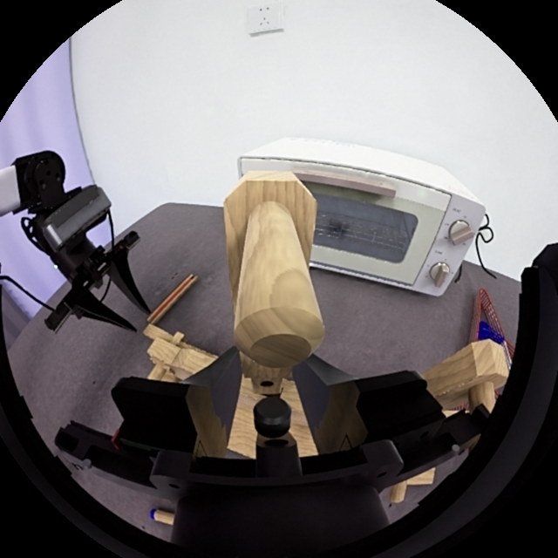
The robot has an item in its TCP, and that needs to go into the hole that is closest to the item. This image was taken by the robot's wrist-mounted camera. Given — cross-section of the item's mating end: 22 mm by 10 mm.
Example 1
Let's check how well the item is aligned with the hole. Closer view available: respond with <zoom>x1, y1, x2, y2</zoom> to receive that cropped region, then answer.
<zoom>220, 310, 330, 420</zoom>
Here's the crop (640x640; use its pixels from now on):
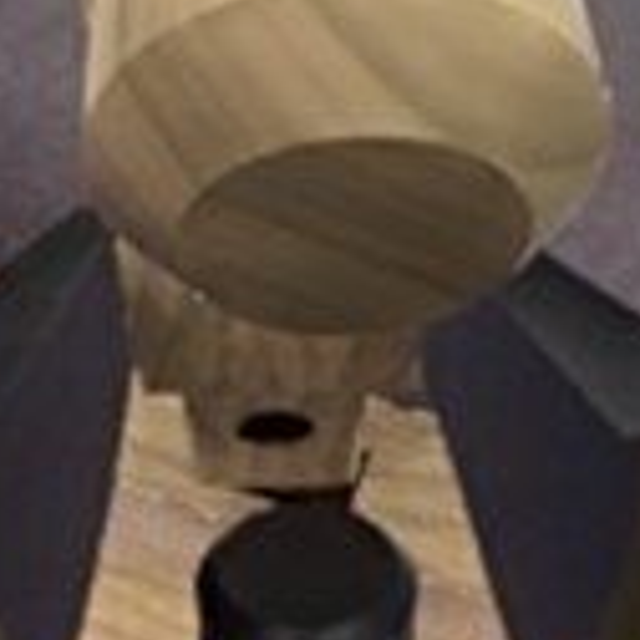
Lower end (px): (273, 456)
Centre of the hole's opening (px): (279, 464)
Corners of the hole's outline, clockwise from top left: (219, 406), (368, 453), (343, 522), (191, 472)
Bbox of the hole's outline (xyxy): [191, 406, 368, 522]
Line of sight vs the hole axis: 17°
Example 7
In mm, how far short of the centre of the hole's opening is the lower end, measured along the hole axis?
Unclear at this size: about 0 to 18 mm. A closer look would help.
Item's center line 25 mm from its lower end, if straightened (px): (261, 395)
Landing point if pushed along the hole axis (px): (279, 481)
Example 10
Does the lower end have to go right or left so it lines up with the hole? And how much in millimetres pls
0.6 mm right
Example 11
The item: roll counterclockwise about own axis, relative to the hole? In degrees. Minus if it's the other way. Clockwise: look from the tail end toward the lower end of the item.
22
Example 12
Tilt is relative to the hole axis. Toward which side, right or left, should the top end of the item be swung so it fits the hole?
left
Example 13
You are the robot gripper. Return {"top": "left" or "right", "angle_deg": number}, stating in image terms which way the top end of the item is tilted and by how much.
{"top": "right", "angle_deg": 5}
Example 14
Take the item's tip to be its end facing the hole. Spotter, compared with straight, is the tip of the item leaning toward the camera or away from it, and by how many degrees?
Toward the camera, 7°
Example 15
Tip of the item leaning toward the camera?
Yes
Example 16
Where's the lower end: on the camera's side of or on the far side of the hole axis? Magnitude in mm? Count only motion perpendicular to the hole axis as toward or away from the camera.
2.7 mm to the camera's side
